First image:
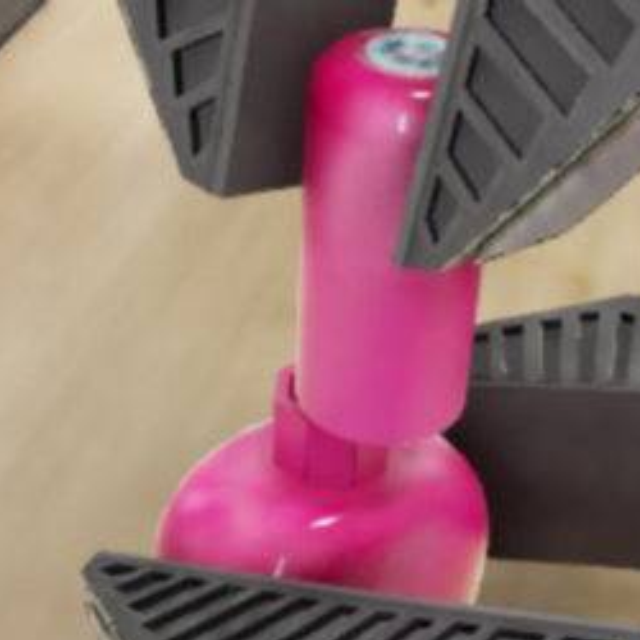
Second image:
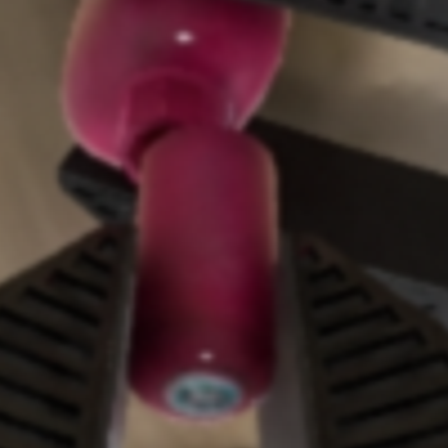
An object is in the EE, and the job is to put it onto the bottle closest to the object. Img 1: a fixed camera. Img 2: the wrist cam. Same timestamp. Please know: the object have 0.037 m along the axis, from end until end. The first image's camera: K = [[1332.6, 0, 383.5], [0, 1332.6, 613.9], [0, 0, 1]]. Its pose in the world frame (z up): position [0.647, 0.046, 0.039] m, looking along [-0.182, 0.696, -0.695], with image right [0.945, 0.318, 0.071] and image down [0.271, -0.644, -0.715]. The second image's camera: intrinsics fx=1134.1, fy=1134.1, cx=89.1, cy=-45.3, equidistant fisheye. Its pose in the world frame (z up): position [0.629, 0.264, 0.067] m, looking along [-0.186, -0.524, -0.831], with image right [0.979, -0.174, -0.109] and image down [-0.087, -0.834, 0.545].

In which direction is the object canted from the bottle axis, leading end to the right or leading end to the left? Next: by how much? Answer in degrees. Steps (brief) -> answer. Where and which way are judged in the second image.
Leading end at (207, 169)
30 mm back along its center line: (201, 350)
If it were straight, that would be at (198, 347)
The difference has a component of 2.5 px to the right
At about 8.66 px/mm, that's 2.5 / 8.66 = 0.3 mm
Its back end leans asin(0.3 / 30) = 1° that way, so its leading end points to the left
Answer: 1° left
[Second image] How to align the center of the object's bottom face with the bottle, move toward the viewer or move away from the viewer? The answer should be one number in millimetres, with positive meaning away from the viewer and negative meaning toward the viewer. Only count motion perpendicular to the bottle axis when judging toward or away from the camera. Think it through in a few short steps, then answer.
The second image: leading end at (207, 169), bottle at (165, 155)
The first image: leading end at (379, 396), bottle at (335, 388)
Let g be the gap along the axis, d the offset away from the second image's camera, and s the offset to the right in the second image
s ≈ 5.8 mm
In the second image it looks 1.5 mm out along the axis: 0.69 g + 0.73 d - 0.02 s = 1.5
In the first image it looks -0.5 mm out along the axis: 0.82 g - 0.5 d - 0.27 s = -0.5
Solving: g = 1.7 mm, d = 0.6 mm
Answer: -0.6
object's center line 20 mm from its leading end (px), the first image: (394, 225)
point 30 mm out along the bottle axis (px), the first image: (349, 119)
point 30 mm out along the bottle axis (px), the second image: (150, 329)
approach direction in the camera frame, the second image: [0.11, -0.55, 0.83]
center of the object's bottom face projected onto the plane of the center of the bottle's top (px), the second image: (208, 161)
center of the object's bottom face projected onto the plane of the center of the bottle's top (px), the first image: (378, 409)
